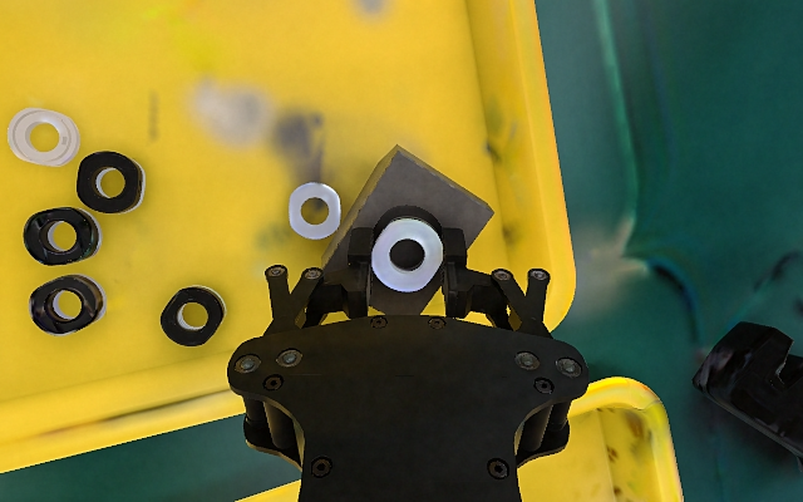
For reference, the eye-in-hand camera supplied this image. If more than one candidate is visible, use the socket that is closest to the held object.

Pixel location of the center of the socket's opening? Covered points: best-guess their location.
(406, 242)
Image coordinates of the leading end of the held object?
(406, 250)
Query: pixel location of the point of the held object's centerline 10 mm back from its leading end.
(407, 256)
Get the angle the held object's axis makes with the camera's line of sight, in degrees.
13°
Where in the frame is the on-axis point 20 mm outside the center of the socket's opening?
(407, 261)
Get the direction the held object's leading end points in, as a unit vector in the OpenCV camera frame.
[0.00, -0.22, 0.98]
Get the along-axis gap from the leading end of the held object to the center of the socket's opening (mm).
4 mm
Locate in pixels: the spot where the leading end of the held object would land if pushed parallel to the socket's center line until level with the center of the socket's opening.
(406, 247)
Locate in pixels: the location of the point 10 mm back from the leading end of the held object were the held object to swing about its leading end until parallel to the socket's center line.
(407, 260)
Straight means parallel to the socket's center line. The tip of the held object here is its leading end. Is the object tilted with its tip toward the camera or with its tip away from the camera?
It's tilted 8° with its tip away from the camera.
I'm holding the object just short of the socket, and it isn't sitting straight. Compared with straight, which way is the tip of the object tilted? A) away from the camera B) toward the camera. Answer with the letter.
A
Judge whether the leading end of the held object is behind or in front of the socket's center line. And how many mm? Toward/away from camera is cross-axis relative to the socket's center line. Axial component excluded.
Behind, 2 mm
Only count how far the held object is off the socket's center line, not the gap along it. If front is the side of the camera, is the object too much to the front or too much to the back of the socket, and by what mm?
Too much to the back, 2 mm.
